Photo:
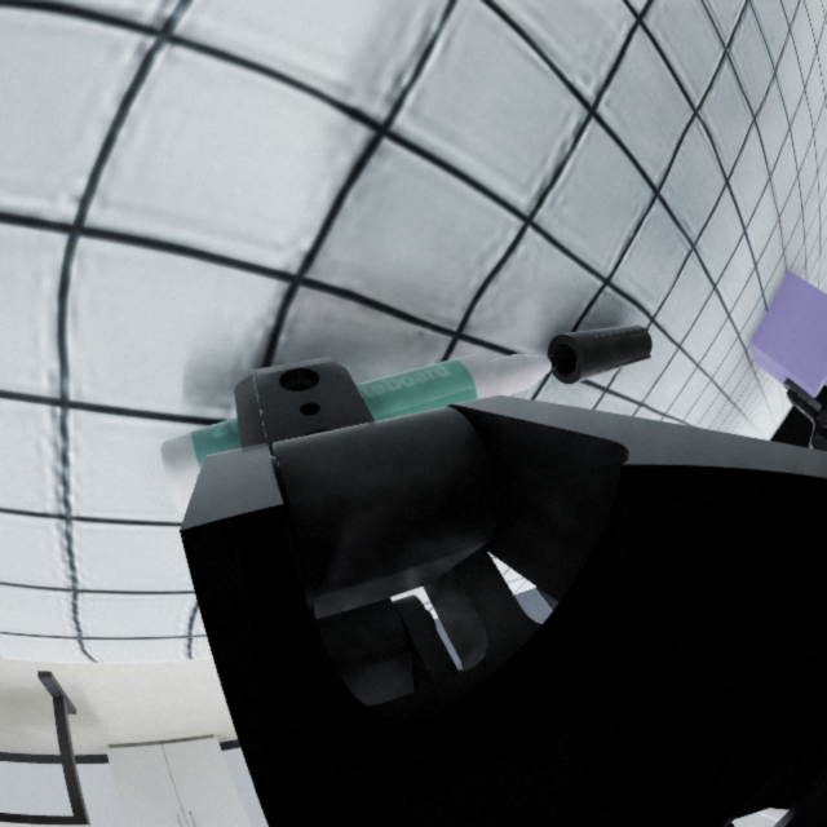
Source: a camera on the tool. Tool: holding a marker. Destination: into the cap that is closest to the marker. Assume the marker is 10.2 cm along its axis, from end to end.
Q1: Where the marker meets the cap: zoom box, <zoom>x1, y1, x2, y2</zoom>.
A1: <zoom>450, 260, 630, 440</zoom>
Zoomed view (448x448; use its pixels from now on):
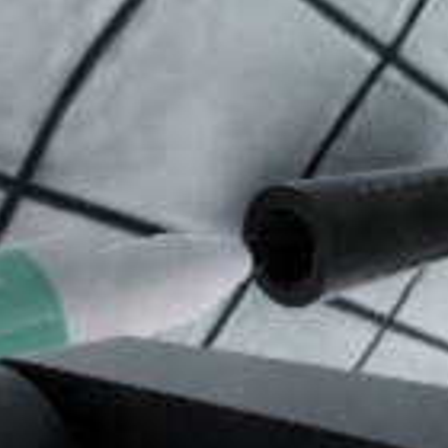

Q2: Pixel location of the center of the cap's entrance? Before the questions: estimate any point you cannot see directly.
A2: (284, 247)

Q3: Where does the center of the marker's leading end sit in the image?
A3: (255, 254)

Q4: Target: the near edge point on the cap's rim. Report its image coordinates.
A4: (312, 240)

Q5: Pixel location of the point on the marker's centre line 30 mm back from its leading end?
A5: (56, 313)

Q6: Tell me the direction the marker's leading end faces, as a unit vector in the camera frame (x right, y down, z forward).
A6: [0.85, -0.27, 0.45]

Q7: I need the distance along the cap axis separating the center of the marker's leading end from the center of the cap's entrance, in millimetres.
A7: 9 mm

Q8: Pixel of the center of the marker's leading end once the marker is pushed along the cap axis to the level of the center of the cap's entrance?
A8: (306, 242)

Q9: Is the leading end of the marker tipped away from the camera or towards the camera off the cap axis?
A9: Away

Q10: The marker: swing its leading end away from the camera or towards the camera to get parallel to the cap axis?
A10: Towards

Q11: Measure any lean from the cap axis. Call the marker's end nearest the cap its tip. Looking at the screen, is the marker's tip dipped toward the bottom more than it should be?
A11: No

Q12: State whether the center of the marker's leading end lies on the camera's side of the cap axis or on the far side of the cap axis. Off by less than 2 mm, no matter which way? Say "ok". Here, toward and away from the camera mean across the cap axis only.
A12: Camera's side

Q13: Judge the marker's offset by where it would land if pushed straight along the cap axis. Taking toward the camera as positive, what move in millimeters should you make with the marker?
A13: -4 mm
